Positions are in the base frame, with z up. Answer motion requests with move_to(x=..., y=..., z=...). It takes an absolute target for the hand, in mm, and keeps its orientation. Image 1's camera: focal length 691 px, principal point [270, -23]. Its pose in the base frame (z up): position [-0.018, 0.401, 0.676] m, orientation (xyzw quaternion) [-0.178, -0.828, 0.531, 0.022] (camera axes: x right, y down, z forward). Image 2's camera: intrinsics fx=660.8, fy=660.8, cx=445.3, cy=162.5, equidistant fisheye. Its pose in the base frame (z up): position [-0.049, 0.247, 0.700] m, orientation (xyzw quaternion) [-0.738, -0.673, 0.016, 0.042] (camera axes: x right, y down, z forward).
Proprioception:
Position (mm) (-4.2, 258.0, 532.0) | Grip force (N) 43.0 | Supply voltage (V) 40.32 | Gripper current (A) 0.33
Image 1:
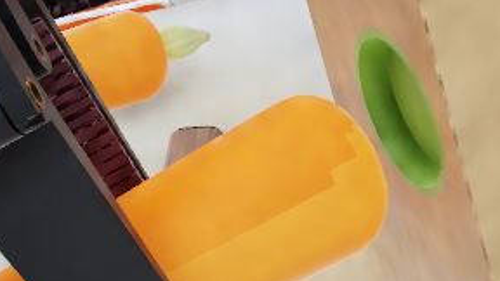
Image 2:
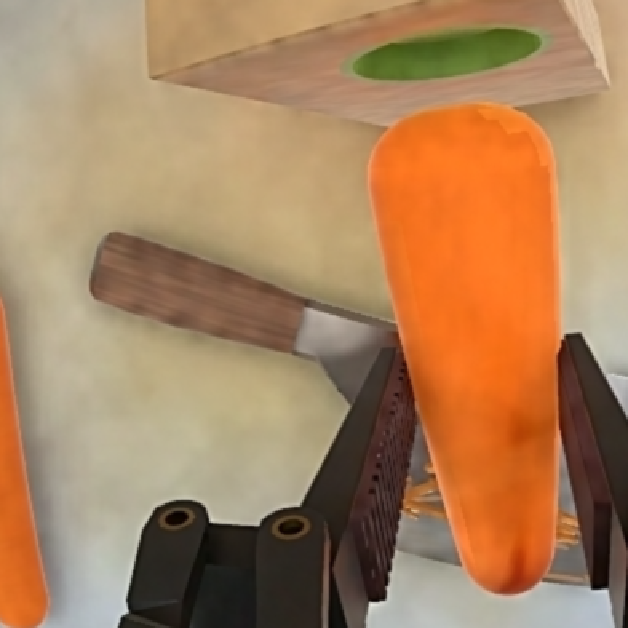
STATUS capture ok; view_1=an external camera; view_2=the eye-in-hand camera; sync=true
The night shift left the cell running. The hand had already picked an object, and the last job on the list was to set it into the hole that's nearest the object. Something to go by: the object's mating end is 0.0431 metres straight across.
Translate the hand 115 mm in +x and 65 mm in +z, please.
move_to(x=110.8, y=258.0, z=597.0)
